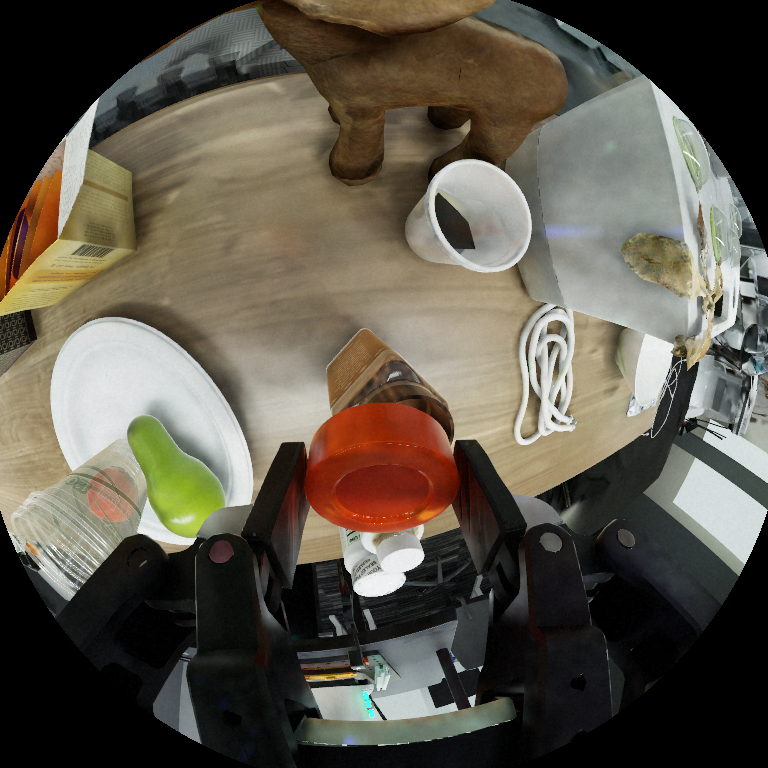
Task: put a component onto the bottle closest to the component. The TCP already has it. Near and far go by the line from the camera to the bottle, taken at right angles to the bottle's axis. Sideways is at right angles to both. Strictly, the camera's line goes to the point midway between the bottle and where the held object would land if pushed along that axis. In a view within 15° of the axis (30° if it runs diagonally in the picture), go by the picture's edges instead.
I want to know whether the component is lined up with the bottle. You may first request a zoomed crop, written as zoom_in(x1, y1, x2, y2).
zoom_in(180, 280, 510, 610)
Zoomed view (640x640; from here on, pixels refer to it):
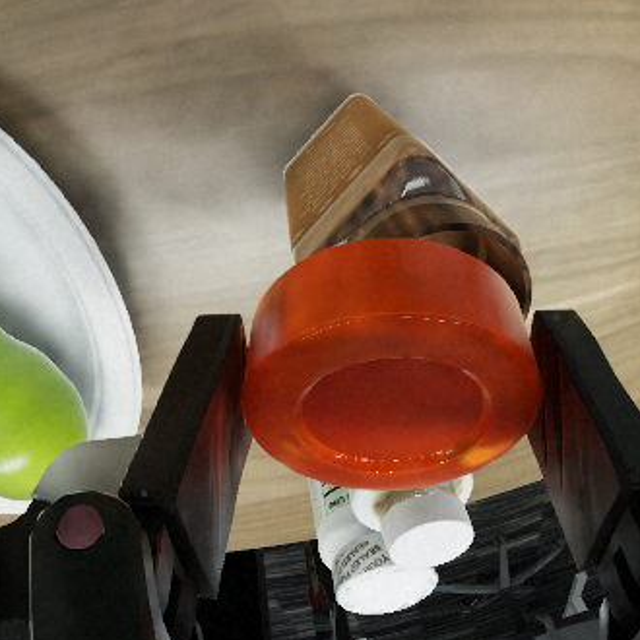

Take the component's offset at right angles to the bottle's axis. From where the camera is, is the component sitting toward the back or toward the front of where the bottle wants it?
front

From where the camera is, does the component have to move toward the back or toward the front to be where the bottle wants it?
back

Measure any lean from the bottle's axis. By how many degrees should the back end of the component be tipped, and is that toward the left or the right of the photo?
13°, toward the right.

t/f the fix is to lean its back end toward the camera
true

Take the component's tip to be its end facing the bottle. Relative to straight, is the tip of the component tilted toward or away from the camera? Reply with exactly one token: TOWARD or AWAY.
TOWARD
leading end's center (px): (388, 347)
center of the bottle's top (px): (445, 312)
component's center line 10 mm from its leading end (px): (392, 395)
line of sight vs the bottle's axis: 37 deg
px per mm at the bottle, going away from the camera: 4.1
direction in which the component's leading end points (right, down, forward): [-0.06, -0.52, 0.85]
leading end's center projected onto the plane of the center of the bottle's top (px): (372, 303)
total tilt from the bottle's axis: 15 deg
